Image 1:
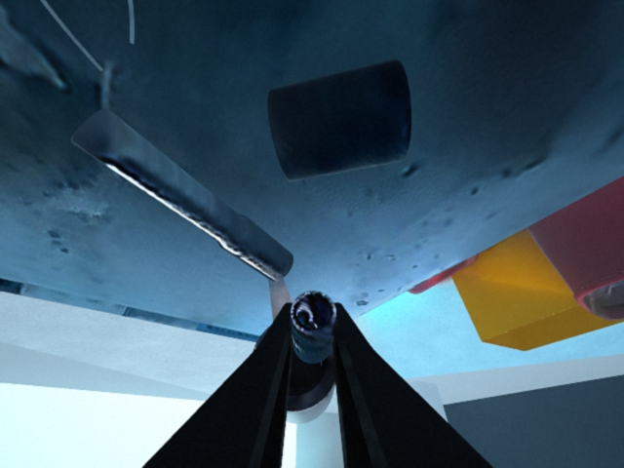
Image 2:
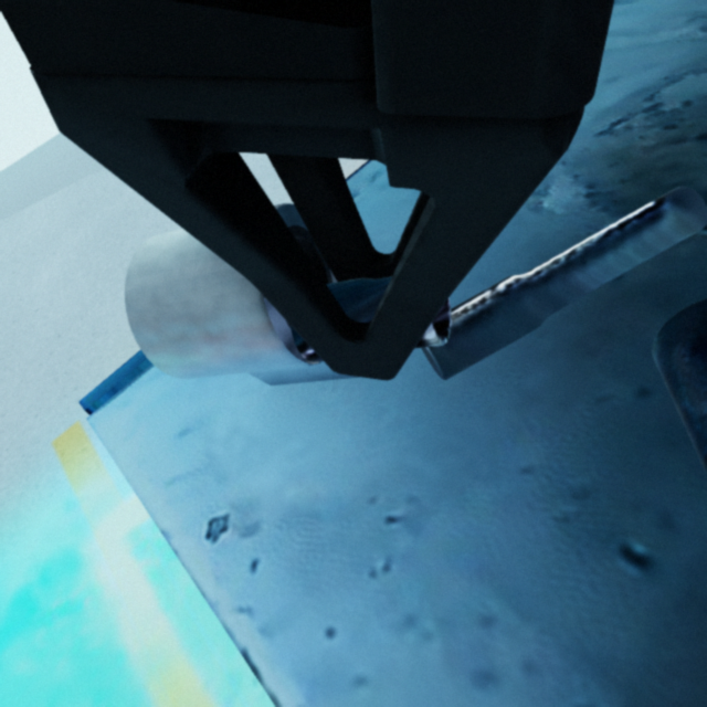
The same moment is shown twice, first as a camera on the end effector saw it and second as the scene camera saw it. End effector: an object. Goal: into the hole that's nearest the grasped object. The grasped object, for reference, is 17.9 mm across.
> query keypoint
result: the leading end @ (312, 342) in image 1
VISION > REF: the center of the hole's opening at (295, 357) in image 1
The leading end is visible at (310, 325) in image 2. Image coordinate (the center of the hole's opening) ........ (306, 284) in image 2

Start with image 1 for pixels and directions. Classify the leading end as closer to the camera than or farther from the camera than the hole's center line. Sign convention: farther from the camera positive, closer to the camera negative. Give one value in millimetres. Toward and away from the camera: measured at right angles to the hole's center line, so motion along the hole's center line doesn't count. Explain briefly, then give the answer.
Image 1: leading end at (312, 342), hole at (295, 357)
Image 2: leading end at (310, 325), hole at (306, 284)
Let g be the gap along the axis, d the offset away from image 1's camera, and s the offset to the right in image 1
s ≈ 8.3 mm
In image 1 it looks 4.4 mm out along the axis: 0.28 g + 0.95 d - 0.12 s = 4.4
In image 2 it looks -0.8 mm out along the axis: 0.87 g + 0.33 d - 0.36 s = -0.8
Solving: g = 0.4 mm, d = 5.6 mm
=> 5.6
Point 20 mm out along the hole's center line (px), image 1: (292, 341)
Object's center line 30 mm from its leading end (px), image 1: (313, 313)
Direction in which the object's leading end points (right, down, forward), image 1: [-0.01, 0.68, 0.74]
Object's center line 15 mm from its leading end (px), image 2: (366, 317)
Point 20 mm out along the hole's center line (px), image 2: (382, 270)
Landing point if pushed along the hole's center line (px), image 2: (308, 325)
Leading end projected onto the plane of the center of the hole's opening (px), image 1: (312, 342)

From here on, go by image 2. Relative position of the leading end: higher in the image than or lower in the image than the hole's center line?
Lower

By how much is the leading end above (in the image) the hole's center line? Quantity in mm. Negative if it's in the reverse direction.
-9.8
